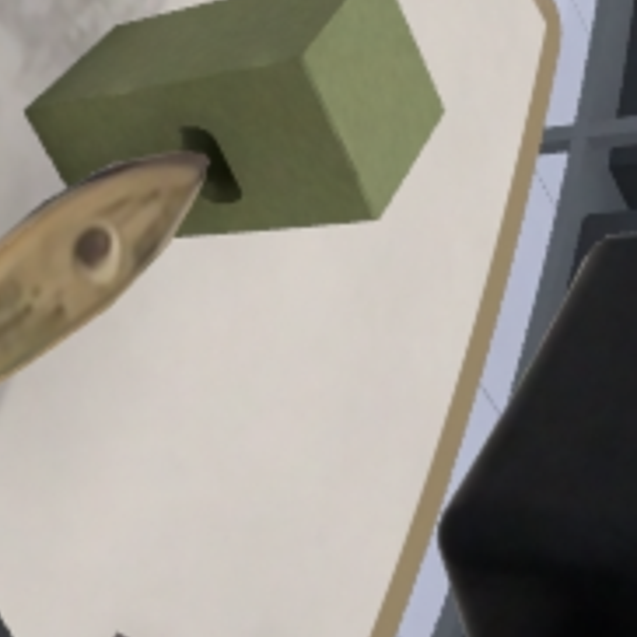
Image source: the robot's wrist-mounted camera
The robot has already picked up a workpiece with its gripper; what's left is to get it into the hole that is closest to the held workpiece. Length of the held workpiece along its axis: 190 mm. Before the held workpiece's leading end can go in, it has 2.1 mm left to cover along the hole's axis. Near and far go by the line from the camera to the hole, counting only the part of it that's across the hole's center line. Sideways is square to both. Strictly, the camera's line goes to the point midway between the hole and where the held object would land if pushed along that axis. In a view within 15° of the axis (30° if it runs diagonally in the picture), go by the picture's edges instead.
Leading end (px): (200, 158)
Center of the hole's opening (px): (206, 166)
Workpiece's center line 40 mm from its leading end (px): (57, 274)
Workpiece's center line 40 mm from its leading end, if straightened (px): (85, 289)
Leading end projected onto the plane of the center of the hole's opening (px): (205, 151)
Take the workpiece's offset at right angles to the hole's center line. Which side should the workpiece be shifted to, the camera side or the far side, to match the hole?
The far side, 3.0 mm.
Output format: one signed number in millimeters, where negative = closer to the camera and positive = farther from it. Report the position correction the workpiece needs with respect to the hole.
3.0
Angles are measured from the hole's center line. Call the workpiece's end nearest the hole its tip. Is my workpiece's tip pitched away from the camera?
No.
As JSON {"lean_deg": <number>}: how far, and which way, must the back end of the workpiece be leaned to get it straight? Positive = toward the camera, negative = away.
{"lean_deg": 4}
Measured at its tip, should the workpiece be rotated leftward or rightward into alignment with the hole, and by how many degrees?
Leftward, 8°
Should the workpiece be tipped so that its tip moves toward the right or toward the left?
Its tip should move toward the left.
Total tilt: 9°
